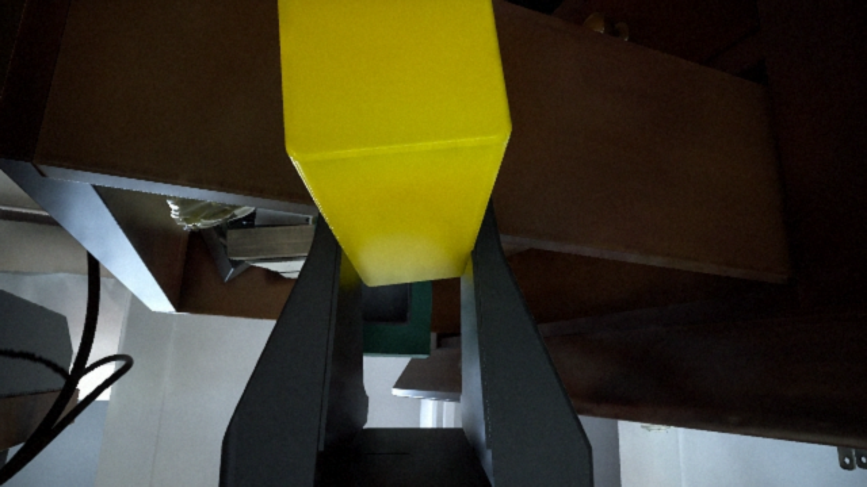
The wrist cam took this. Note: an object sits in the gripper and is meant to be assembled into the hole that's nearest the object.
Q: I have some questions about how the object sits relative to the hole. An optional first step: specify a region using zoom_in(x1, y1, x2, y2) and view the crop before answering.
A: zoom_in(60, 0, 540, 480)
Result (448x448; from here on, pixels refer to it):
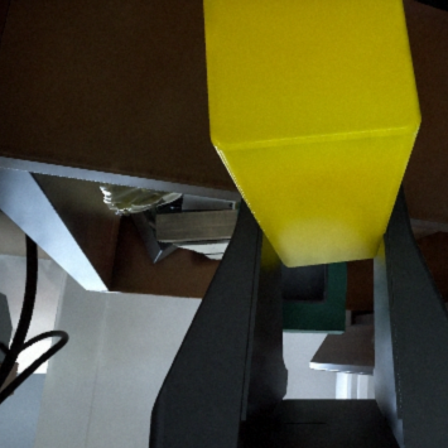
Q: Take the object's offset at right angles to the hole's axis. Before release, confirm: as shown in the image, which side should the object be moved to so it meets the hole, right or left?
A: Left
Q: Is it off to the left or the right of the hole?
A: right
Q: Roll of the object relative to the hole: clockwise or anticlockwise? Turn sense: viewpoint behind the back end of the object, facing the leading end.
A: Anticlockwise
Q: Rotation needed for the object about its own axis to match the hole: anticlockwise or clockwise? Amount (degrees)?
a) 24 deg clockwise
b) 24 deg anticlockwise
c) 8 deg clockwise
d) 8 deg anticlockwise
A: c
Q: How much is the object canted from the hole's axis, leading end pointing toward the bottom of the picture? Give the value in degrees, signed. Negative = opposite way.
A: 0
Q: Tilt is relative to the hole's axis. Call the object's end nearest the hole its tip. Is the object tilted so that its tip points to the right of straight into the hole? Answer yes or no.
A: yes
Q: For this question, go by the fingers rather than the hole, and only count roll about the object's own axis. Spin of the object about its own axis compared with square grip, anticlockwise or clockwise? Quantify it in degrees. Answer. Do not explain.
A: 7 deg anticlockwise
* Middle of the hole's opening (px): x=293, y=267
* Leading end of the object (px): x=326, y=217
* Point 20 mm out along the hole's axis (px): x=292, y=259
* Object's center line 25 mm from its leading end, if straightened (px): x=329, y=189
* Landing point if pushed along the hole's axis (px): x=319, y=266
